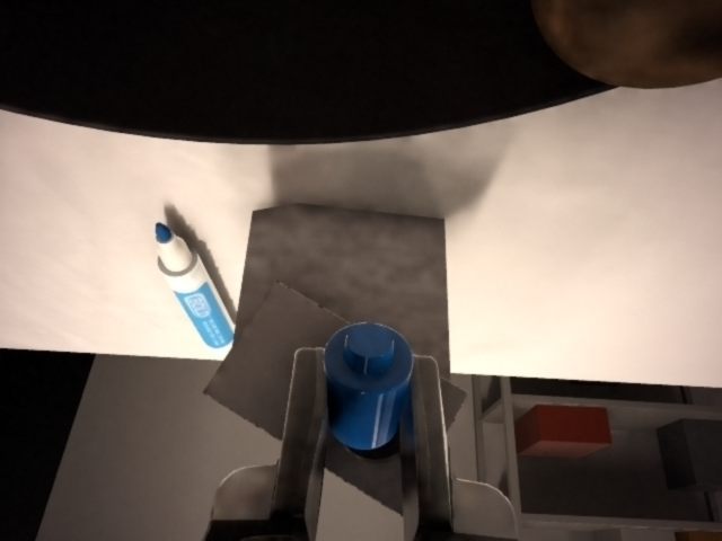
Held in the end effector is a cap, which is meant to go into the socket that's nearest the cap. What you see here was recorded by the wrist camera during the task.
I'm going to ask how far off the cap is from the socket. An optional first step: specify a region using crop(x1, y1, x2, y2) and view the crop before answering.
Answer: crop(190, 251, 480, 541)
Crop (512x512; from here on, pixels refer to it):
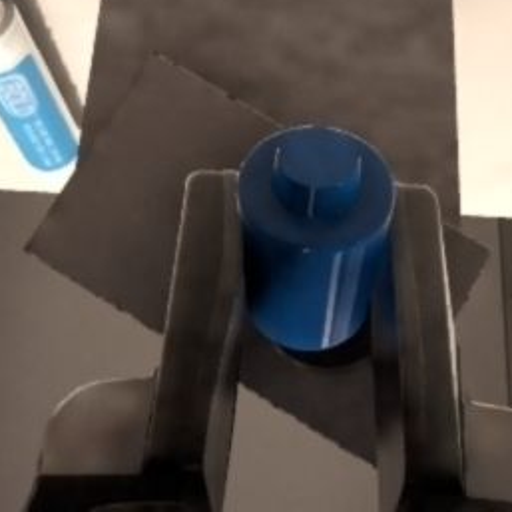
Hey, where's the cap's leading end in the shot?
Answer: (307, 296)
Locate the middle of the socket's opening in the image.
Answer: (332, 292)
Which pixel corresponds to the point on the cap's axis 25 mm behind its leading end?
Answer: (316, 176)
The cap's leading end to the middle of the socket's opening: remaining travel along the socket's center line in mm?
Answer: Can't tell exactly when looking along the axis: probably 4 to 20 mm. A look from the side would help.
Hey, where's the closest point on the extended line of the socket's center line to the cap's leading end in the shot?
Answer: (338, 292)
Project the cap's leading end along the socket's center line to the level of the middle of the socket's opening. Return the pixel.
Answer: (304, 297)
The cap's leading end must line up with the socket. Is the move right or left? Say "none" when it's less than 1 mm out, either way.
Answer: Right
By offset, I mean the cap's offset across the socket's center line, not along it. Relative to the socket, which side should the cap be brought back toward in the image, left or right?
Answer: Right
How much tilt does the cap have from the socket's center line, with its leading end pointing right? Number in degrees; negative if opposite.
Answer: -1
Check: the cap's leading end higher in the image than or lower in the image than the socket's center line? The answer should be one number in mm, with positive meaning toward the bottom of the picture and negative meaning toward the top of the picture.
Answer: 0.6
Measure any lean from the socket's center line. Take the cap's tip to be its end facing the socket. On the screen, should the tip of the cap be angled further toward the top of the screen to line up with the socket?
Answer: Yes
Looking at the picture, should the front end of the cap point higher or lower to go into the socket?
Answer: higher
